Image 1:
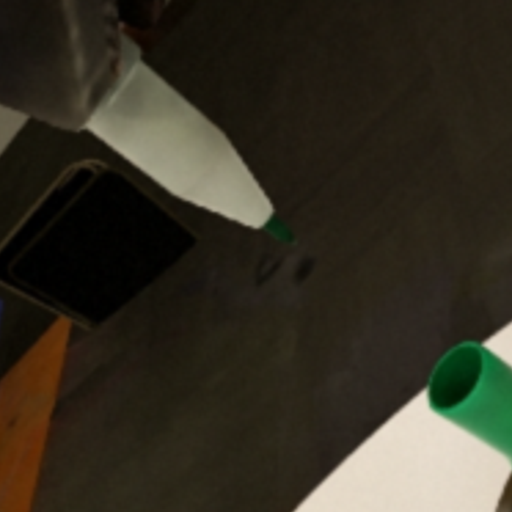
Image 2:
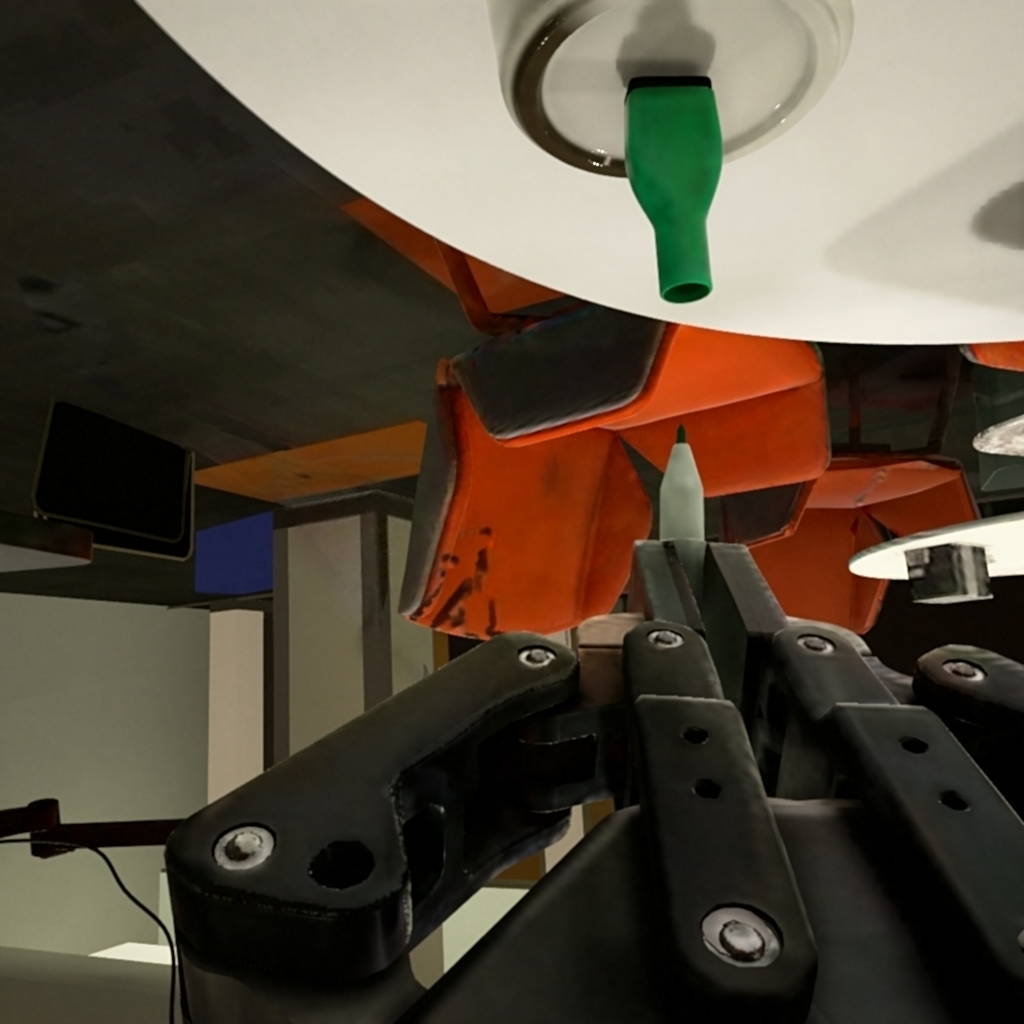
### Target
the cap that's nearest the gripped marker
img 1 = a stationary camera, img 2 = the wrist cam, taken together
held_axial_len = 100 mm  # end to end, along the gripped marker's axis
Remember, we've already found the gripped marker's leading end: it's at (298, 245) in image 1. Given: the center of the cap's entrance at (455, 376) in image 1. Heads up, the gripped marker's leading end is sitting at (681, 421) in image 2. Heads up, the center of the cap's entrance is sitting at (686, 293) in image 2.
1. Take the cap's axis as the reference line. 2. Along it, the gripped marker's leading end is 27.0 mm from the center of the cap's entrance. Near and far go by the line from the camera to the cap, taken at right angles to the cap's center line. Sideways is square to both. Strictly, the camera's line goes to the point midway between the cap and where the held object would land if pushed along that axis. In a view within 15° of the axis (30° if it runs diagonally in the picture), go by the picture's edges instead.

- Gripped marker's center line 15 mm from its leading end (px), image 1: (191, 157)
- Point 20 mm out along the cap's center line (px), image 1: (341, 298)
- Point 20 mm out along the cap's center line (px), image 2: (694, 385)
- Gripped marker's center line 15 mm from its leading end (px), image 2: (681, 494)
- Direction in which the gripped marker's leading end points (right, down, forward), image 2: [0.03, -0.98, 0.21]
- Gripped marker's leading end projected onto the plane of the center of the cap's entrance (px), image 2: (670, 295)
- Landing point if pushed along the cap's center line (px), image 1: (456, 356)
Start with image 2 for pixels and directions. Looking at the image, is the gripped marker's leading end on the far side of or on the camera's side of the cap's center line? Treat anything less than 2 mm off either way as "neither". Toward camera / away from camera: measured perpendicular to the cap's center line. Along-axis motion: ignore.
neither
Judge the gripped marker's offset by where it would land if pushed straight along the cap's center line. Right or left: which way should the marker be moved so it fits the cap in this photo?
right
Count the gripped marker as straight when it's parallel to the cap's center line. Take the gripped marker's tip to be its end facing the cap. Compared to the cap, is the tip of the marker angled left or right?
Right.
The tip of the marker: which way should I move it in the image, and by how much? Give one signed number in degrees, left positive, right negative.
4.4°
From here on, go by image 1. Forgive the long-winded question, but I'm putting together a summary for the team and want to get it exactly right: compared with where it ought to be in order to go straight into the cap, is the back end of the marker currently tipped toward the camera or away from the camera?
Away
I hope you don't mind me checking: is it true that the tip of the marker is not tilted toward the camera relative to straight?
No
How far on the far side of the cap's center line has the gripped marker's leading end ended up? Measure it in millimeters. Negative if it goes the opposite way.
2.5
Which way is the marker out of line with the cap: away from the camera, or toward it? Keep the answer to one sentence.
It is out of line away from the camera.
